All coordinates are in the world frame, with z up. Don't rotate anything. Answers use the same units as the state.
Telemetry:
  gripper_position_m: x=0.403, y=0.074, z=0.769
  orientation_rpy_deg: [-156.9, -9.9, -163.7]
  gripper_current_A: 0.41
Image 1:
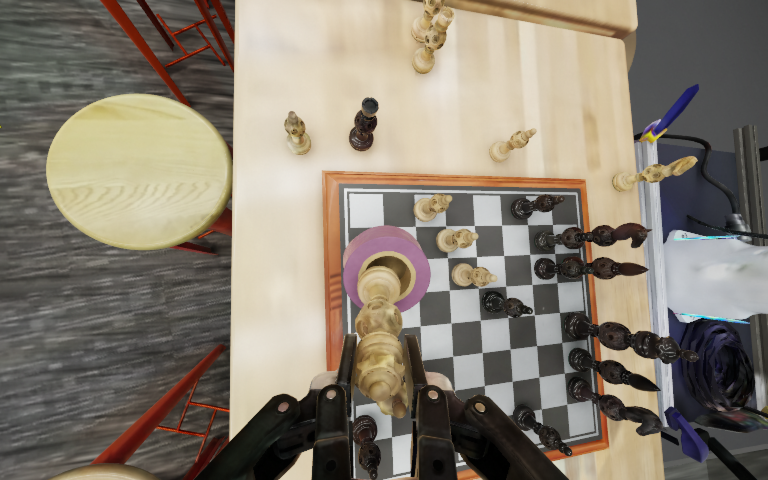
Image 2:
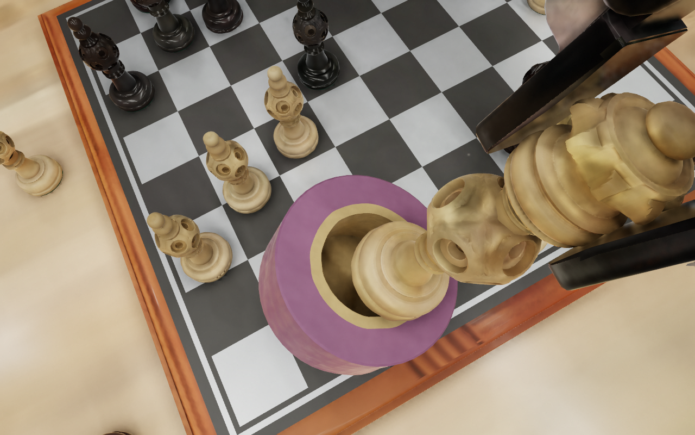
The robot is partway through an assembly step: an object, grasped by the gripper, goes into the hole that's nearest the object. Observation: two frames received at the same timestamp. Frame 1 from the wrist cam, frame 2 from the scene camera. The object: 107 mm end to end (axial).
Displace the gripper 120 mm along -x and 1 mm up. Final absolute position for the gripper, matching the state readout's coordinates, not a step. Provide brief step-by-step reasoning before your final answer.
Now at x=0.403, y=0.074, z=0.769
Move by x=-0.120, y=0.000, z=0.001
x: 0.403 - 0.120 = 0.283
y: 0.074 + 0.000 = 0.074
z: 0.769 + 0.001 = 0.770
Answer: x=0.283, y=0.074, z=0.770

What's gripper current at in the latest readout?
0.41 A
